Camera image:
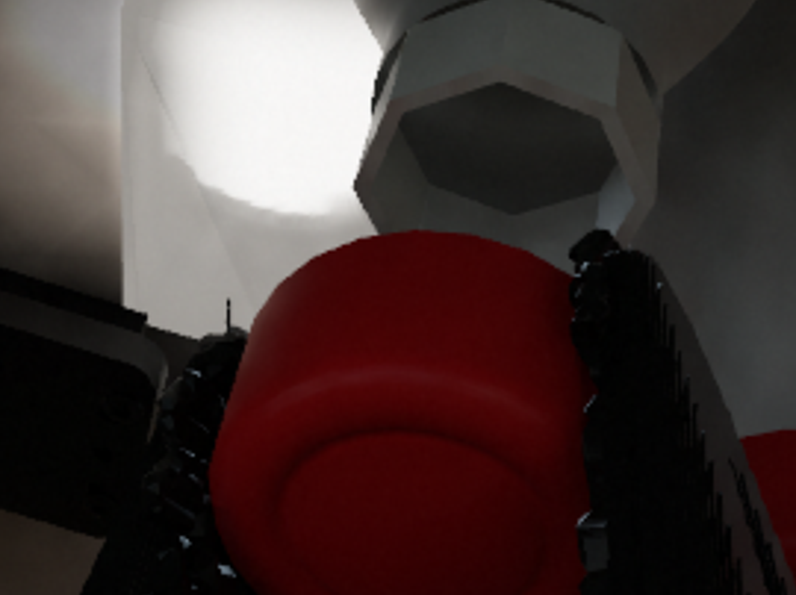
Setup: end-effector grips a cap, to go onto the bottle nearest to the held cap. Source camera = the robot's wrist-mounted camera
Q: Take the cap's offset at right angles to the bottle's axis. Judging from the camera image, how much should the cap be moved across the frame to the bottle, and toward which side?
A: 2 mm toward the right
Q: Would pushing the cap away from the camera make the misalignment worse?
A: Yes
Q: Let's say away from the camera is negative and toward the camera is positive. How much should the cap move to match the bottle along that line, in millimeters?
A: +4 mm
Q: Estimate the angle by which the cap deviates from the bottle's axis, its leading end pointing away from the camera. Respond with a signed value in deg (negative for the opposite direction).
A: 4
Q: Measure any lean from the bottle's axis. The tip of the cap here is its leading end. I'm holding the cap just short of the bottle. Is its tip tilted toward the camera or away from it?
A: Away from the camera.
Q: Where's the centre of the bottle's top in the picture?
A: [500, 194]
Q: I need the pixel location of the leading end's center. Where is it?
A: [439, 396]
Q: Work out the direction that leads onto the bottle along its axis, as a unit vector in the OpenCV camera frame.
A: [0.20, -0.68, 0.70]
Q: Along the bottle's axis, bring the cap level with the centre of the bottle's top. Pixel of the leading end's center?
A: [471, 230]
